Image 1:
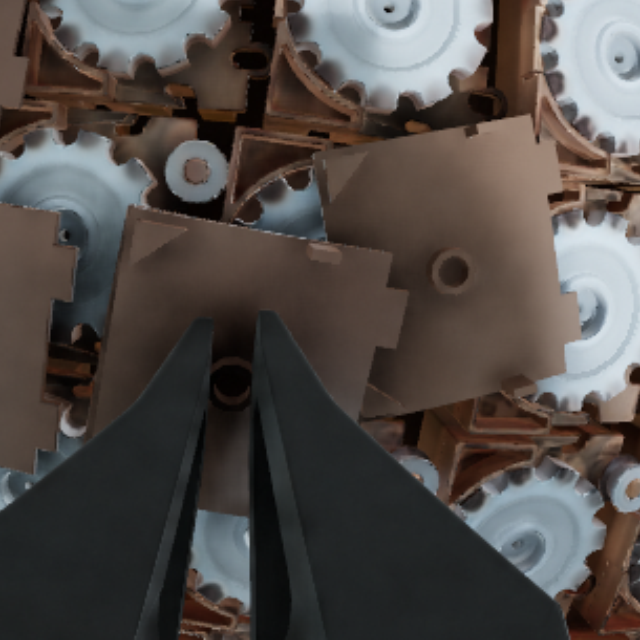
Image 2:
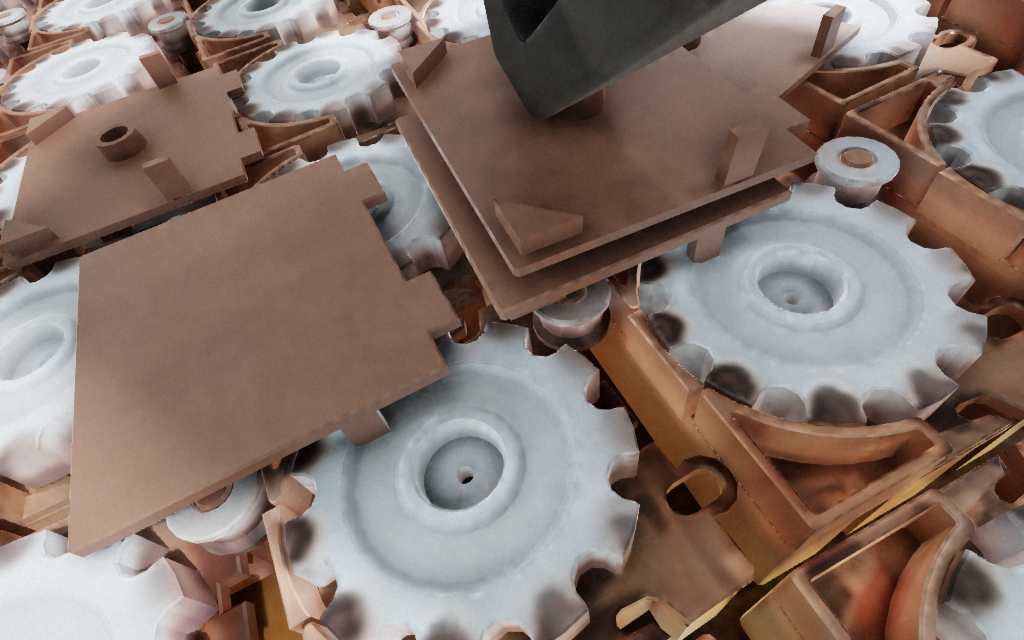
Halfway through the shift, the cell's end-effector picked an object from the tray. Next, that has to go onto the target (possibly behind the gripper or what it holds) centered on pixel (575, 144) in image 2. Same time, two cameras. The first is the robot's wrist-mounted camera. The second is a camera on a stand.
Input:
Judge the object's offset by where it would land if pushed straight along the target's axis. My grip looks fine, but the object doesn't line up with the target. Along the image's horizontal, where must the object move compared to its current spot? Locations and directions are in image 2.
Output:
To the left of it.
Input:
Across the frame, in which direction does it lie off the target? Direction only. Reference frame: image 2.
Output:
right
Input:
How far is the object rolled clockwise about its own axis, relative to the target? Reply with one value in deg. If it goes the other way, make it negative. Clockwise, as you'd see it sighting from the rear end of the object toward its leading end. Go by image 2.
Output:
-1
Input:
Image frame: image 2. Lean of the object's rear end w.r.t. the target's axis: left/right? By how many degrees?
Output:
right, 4 degrees
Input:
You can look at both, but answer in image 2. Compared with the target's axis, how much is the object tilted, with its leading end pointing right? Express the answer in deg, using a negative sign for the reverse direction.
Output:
-4
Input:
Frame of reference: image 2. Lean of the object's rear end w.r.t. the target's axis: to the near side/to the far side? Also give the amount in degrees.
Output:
near side, 2 degrees
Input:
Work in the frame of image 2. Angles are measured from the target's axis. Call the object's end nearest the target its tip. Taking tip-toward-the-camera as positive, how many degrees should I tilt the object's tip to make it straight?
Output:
2 degrees
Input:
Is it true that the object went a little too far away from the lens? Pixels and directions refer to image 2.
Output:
Yes
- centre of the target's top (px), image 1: [230, 372]
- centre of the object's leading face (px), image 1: [245, 380]
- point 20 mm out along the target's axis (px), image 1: [226, 402]
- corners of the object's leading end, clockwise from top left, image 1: [132, 205], [413, 256], [346, 524], [87, 481]
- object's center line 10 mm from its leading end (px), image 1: [246, 398]
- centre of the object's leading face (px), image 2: [587, 109]
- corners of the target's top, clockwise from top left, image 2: [391, 118], [624, 35], [820, 179], [498, 315]
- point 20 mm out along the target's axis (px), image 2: [569, 27]
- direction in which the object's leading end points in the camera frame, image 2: [0.07, 0.58, 0.81]
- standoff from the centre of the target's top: 0.0055 m
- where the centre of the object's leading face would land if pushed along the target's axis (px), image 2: [588, 137]
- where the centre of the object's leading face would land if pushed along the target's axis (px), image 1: [245, 372]
